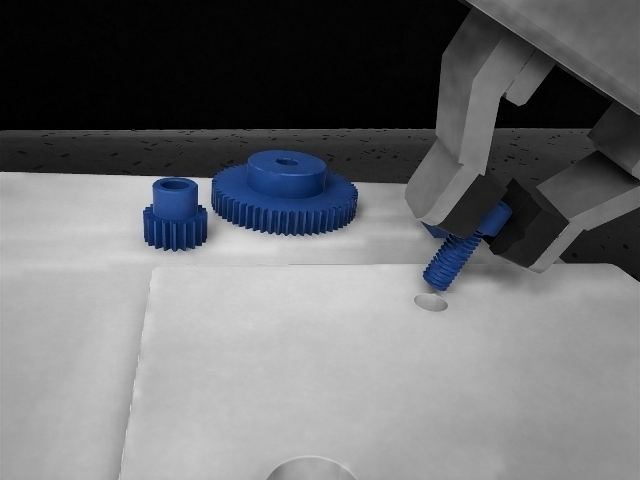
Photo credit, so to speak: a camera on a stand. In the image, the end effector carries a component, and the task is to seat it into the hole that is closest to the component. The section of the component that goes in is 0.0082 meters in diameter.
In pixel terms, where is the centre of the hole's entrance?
(431, 301)

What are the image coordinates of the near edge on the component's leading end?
(433, 287)

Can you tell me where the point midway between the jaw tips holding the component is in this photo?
(466, 239)

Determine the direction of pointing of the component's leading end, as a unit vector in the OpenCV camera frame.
[-0.47, 0.81, 0.37]

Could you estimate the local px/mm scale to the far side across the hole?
1.8

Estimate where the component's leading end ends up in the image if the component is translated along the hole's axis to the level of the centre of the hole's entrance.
(432, 289)

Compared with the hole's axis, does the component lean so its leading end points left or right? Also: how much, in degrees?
21.0° left

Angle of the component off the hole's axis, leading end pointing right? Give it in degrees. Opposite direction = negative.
-21.0

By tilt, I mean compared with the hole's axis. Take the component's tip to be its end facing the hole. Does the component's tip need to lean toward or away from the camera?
It needs to lean away from the camera.

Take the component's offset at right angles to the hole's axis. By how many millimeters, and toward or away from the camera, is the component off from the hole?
7.0 mm away from the camera.

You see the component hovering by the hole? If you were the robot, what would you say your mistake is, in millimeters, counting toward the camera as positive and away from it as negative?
-7.0 mm

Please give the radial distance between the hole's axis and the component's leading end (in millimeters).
7.0
